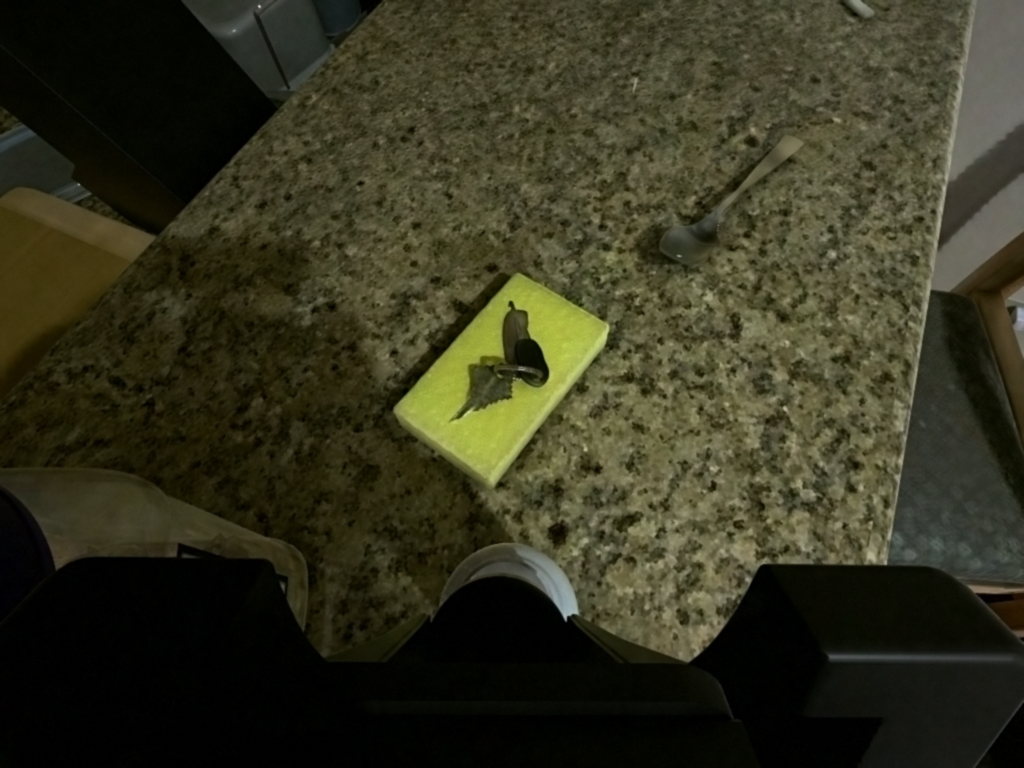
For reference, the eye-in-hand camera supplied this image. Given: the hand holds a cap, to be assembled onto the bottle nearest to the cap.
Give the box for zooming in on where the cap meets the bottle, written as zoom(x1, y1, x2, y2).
zoom(330, 458, 640, 768)
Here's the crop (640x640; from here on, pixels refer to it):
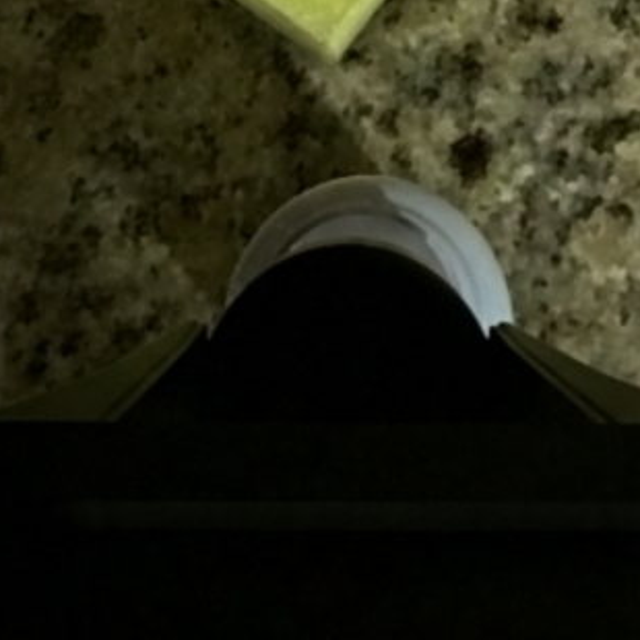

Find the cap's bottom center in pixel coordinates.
(348, 385)

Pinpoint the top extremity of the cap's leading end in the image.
(349, 235)

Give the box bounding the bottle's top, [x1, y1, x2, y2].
[256, 207, 463, 432]

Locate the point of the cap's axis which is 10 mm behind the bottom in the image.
(348, 402)

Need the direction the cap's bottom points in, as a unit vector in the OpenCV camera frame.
[-0.02, 0.24, 0.97]

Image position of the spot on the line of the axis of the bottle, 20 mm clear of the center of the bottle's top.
(352, 303)

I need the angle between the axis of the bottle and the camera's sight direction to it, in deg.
5 degrees

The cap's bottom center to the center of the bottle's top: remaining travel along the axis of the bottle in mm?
Unclear when looking along the axis: roughly 0 to 13 mm. A look from the side would help.

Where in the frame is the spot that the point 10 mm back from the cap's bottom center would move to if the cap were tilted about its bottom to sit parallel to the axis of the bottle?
(343, 384)

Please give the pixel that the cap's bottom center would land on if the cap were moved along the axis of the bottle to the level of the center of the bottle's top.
(351, 386)

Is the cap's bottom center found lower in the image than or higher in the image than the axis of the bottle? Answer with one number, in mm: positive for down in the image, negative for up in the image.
9.9

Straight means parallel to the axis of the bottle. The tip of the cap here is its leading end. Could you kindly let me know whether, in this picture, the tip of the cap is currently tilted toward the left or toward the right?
The tip is tilted toward the left.

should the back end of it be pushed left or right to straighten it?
left

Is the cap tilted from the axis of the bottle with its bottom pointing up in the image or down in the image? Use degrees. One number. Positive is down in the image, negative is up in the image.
-13

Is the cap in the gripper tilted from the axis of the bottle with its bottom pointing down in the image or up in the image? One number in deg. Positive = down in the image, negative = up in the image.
-13
